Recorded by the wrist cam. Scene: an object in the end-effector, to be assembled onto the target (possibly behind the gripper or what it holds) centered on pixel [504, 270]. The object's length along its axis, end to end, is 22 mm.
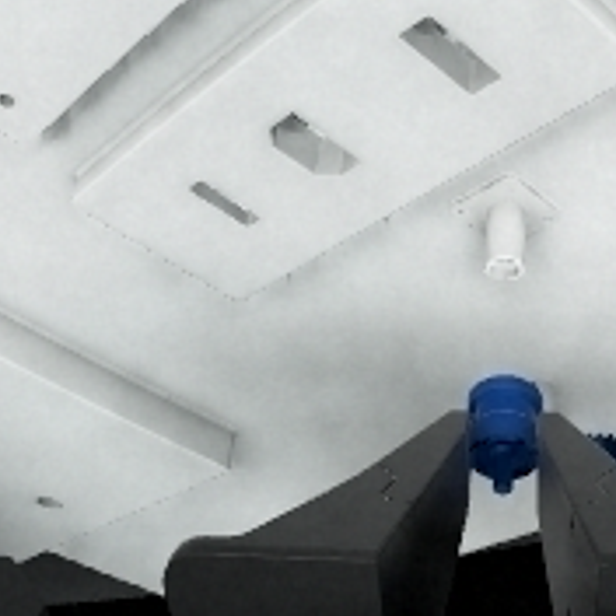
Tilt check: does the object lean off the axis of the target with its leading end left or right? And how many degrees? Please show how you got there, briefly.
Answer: Leading end at (505, 399)
20 mm back along its center line: (502, 481)
If it were straight, that would be at (503, 494)
The difference has a component of 1.1 px left
At about 5.52 px/mm, that's 1.1 / 5.52 = 0.2 mm
Its rear end leans asin(0.2 / 20) = 1° that way, so its leading end points right
Answer: 1° right
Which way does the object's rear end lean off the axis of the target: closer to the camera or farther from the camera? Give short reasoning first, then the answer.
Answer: If it were straight, the object would be seen about 60° from end-on
It's seen about 47° from end-on
Its rear end leans 60 - 47 = 13° closer to the camera, so its leading end points farther from the camera
Answer: Closer
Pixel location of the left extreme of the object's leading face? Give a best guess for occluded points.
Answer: (467, 398)
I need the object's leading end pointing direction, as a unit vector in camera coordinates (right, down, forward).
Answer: [0.02, -0.67, 0.74]
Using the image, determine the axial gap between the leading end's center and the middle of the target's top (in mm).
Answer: 30.9
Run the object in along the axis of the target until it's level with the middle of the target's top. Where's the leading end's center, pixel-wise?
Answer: (508, 270)
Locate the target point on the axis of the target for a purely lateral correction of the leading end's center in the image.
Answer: (502, 399)
